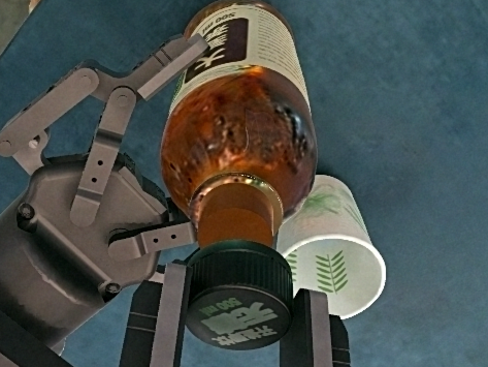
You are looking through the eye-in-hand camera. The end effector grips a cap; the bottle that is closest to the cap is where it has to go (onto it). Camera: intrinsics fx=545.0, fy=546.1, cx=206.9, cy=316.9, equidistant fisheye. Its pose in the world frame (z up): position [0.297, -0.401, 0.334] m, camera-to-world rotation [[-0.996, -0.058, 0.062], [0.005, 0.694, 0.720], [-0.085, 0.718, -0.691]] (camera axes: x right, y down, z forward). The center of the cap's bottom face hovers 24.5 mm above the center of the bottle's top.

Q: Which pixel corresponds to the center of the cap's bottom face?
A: (238, 276)
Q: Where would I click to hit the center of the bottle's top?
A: (235, 239)
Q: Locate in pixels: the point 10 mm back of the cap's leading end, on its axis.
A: (237, 304)
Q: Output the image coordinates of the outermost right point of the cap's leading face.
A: (291, 279)
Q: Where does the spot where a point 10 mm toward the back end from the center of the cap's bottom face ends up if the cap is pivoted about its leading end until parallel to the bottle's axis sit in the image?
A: (237, 300)
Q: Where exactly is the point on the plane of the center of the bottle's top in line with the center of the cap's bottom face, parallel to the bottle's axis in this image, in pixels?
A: (242, 226)
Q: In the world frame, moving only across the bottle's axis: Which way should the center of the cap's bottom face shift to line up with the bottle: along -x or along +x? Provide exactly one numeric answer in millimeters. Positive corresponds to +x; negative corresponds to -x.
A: 2
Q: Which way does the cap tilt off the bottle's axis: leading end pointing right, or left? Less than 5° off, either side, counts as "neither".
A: neither
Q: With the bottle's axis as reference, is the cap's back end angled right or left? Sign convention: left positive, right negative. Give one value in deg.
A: -1
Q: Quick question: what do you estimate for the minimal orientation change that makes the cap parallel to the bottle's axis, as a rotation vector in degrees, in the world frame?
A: [8, 1, 0]
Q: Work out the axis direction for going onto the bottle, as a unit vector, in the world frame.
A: [0.00, 0.00, -1.00]
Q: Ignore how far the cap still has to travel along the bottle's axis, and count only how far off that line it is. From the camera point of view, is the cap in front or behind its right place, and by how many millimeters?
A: In front, 6 mm
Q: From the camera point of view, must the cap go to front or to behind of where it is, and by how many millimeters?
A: To behind, 6 mm
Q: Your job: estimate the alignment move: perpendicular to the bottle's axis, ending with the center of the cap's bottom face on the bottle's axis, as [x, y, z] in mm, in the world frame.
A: [2.1, 5.7, 0.0]
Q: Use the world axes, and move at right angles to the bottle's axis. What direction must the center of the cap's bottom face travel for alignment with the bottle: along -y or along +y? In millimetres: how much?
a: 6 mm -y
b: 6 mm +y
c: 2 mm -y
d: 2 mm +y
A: b
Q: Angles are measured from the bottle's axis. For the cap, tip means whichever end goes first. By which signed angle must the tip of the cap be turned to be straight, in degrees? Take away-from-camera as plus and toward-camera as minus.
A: +8°
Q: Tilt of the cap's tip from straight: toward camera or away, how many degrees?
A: Toward, 8°
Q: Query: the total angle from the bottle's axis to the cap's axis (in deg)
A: 8
